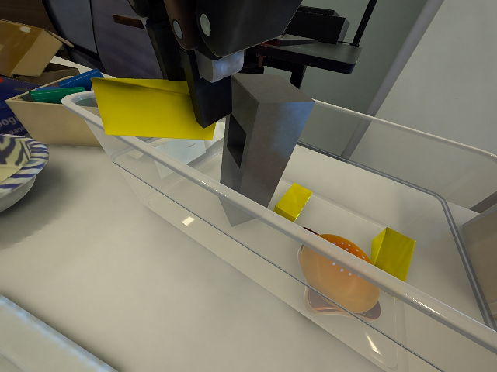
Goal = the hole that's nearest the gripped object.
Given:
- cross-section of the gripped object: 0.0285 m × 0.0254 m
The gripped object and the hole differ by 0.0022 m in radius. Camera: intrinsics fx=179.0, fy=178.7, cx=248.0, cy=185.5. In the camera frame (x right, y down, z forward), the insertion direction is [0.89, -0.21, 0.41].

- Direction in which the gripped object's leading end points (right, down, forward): [0.88, -0.07, 0.48]
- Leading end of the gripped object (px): [211, 111]
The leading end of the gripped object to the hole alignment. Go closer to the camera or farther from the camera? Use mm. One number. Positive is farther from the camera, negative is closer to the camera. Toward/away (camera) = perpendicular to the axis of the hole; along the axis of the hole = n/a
9.0
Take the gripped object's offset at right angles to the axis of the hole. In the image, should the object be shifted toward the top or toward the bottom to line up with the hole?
Toward the bottom
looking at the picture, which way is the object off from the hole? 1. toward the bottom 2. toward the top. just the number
2
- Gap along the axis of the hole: 18.3 mm
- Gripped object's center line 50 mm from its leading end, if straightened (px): [123, 115]
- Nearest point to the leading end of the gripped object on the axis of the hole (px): [212, 144]
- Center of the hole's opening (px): [235, 141]
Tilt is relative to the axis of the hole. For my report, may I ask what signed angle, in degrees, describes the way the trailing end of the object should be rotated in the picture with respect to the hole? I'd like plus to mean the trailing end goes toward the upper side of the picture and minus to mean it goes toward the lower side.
-9°
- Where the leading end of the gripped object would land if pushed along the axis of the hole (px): [237, 110]
